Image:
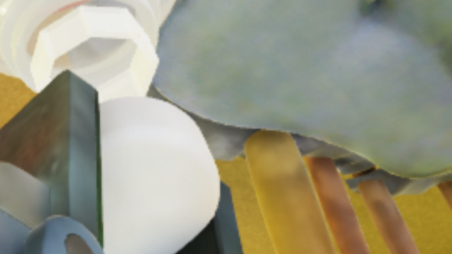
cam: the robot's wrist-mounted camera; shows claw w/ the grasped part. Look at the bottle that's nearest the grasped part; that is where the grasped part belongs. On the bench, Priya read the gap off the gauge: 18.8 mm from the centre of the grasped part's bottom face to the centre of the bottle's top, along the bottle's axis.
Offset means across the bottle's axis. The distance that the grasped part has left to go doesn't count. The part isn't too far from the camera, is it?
Yes, it is.
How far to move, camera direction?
4.0 mm toward the camera.
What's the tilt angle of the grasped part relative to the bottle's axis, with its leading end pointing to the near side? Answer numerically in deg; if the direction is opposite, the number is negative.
-15
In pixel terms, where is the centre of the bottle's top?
(98, 76)
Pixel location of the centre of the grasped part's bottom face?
(125, 166)
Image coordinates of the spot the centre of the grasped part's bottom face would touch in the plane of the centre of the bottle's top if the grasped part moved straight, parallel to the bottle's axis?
(98, 92)
